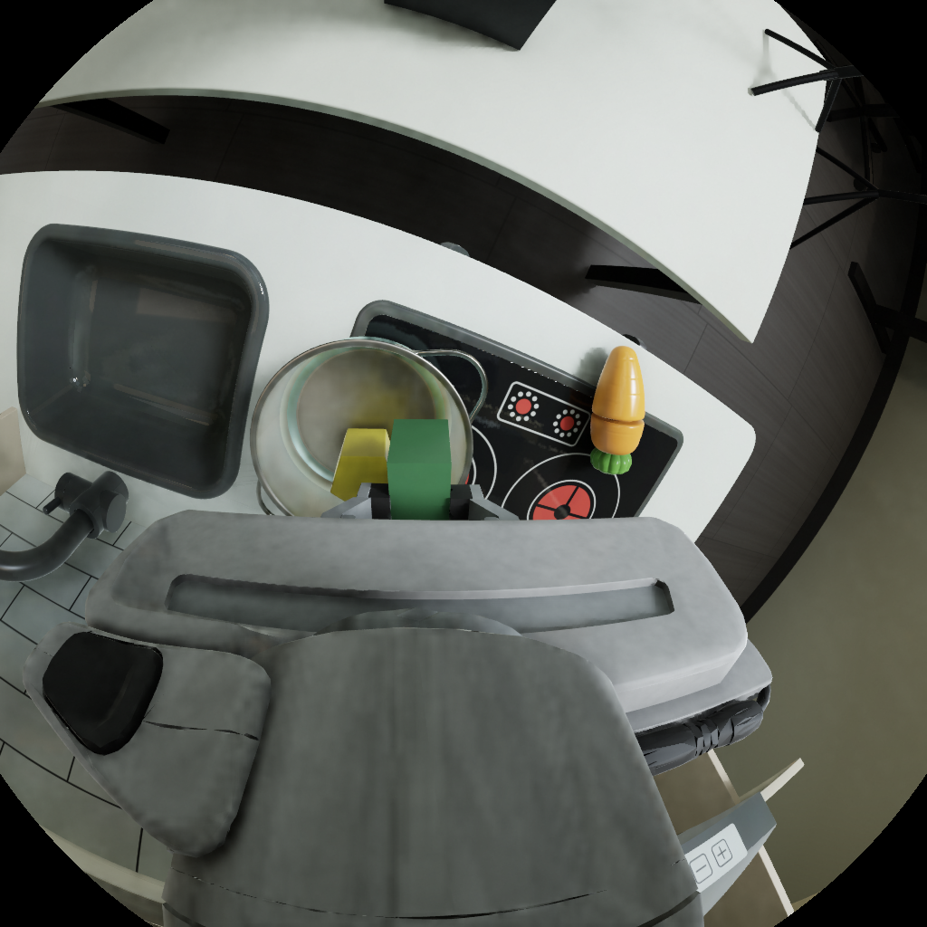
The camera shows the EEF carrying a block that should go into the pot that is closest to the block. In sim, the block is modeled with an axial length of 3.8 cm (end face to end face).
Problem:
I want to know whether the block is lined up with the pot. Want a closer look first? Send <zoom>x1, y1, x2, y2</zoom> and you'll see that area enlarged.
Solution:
<zoom>150, 160, 650, 660</zoom>
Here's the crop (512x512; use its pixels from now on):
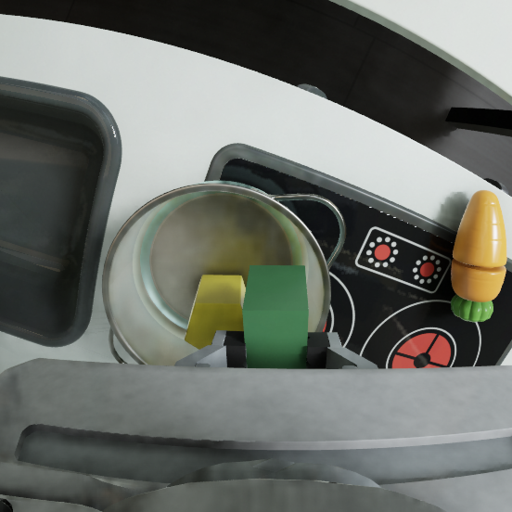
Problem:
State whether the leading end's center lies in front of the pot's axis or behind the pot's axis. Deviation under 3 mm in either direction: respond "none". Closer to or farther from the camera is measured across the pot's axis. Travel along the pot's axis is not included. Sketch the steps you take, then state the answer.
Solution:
Leading end at (277, 298), pot at (214, 302)
Gap along the axis ≈ 4.9 mm
Pushed straight in, it lands at (276, 294)
Its miss has a component of 8.5 px toward the viewer
Scale that way ≈ 1.77 px/mm
Offset = 8.5 / 1.77 = 4.8 mm
=> in front
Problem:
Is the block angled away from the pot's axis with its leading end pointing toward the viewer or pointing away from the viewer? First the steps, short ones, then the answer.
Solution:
If it were straight, the block would be seen about 27° from end-on
It's seen about 33° from end-on
Its back end leans 33 - 27 = 6° away from the viewer, so its leading end points toward the viewer
=> toward
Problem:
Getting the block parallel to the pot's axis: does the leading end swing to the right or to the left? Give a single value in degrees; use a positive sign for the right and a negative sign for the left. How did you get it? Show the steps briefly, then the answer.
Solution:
Leading end at (277, 298)
30 mm back along its center line: (276, 335)
If it were straight, that would be at (282, 329)
The difference has a component of 5.8 px to the left
At about 2.3 px/mm, that's 5.8 / 2.3 = 2.5 mm
Its back end leans asin(2.5 / 30) = 5° that way, so its leading end points to the right
=> -5
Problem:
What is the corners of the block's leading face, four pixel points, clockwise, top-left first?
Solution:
(249, 265), (305, 265), (302, 328), (252, 328)
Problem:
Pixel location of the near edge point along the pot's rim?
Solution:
(212, 189)
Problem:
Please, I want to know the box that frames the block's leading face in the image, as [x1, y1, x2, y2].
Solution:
[249, 265, 305, 328]
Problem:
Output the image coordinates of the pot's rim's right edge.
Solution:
(324, 302)
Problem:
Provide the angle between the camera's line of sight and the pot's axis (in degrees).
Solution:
27
